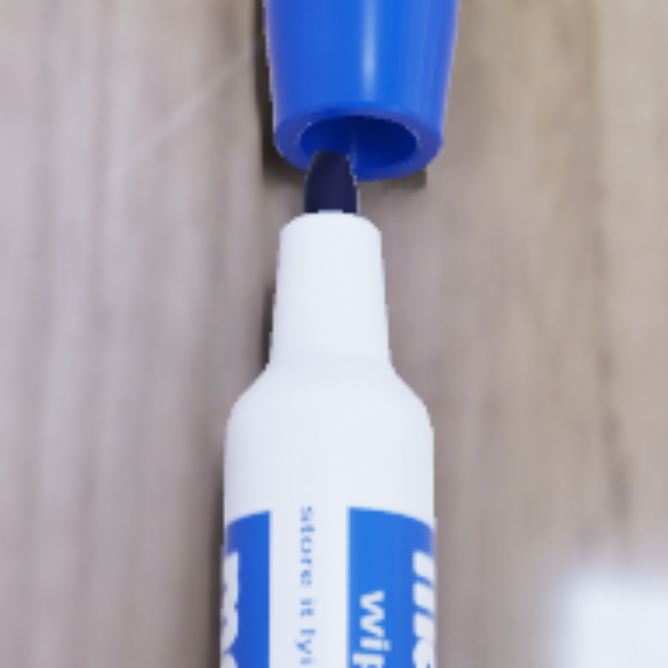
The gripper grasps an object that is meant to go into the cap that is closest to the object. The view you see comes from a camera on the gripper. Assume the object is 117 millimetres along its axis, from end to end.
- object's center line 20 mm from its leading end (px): [323, 355]
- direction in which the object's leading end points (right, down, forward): [0.00, -0.98, 0.18]
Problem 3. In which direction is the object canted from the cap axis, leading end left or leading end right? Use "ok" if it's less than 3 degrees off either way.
ok
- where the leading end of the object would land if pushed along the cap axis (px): [324, 143]
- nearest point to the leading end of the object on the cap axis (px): [358, 145]
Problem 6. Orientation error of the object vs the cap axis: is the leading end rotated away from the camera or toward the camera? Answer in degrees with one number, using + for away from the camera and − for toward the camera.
-1
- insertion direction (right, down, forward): [0.02, -0.98, 0.19]
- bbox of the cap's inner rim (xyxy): [300, 118, 417, 171]
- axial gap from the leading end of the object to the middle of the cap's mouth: 0.0 mm
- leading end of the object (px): [324, 143]
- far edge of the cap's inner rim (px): [357, 171]
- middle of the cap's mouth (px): [358, 145]
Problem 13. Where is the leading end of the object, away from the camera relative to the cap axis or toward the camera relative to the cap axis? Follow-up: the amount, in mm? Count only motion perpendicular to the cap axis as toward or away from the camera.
toward, 0.2 mm
